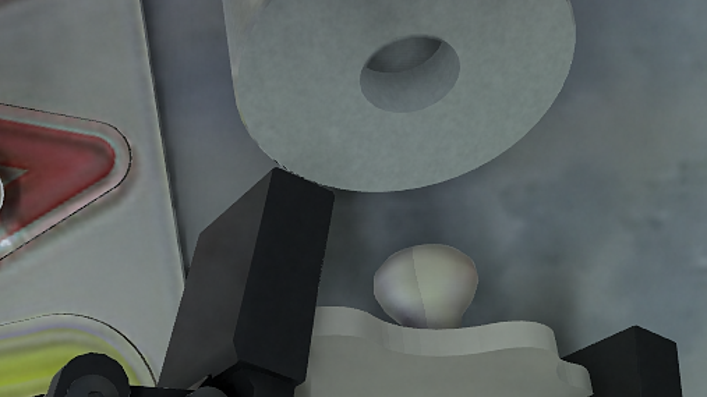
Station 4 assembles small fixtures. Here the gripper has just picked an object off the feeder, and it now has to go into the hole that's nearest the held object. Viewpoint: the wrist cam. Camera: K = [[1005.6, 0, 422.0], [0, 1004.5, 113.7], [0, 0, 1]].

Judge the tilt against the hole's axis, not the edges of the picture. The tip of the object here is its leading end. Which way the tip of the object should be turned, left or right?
It should be turned to the left.
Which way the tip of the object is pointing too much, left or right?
It points too much to the right.
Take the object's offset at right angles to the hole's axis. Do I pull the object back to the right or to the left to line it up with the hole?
right
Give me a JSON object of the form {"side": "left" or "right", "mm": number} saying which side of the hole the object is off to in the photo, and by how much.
{"side": "left", "mm": 5.4}
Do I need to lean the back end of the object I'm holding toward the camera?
Yes.
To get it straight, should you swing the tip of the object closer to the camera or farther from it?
farther
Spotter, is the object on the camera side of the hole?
Yes
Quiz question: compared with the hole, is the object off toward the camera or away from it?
Toward it
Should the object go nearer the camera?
No
